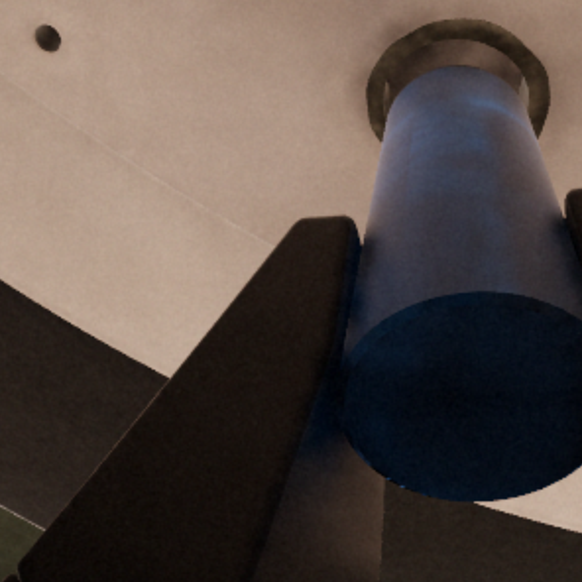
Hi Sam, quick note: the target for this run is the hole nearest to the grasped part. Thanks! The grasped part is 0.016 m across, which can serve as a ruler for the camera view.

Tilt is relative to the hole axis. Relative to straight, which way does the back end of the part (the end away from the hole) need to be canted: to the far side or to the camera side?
Far side
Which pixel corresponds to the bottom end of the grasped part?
(458, 132)
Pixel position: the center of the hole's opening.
(456, 104)
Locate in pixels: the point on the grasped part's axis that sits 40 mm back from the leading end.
(473, 330)
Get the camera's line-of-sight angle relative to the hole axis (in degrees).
31°
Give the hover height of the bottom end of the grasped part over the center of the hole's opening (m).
0.0060 m
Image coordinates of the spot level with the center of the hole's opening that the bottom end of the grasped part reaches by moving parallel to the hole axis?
(456, 105)
